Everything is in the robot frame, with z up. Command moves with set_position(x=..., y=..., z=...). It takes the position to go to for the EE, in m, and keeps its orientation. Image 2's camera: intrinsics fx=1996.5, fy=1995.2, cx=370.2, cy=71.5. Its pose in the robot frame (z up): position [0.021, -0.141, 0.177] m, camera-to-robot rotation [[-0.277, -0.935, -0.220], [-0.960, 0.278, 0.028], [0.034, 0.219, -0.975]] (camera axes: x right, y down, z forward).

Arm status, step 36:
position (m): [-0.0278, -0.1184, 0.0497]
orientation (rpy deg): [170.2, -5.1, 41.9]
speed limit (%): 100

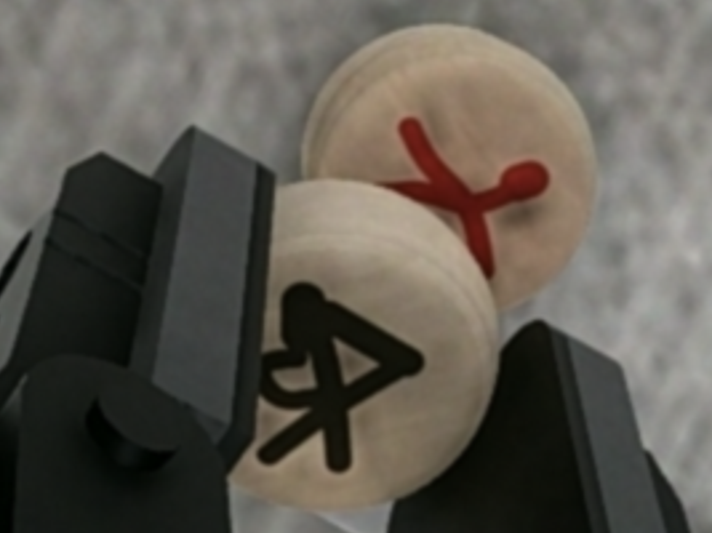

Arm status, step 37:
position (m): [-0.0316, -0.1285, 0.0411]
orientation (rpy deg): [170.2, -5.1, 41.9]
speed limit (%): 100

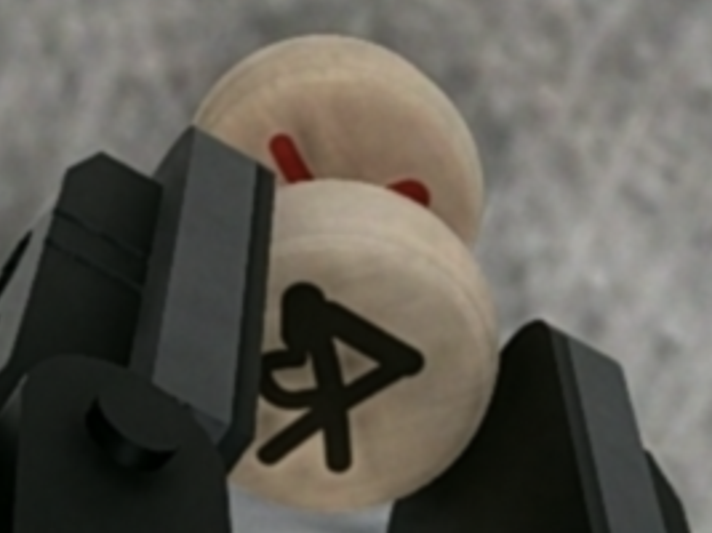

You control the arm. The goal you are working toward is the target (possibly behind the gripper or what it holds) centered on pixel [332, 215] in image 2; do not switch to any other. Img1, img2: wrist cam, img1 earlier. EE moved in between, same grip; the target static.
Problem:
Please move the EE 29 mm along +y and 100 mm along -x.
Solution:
set_position(x=-0.1316, y=-0.0995, z=0.0411)
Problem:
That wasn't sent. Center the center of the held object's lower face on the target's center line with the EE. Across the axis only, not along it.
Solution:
set_position(x=-0.0265, y=-0.1303, z=0.0411)
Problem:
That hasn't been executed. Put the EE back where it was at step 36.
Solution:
set_position(x=-0.0278, y=-0.1184, z=0.0497)
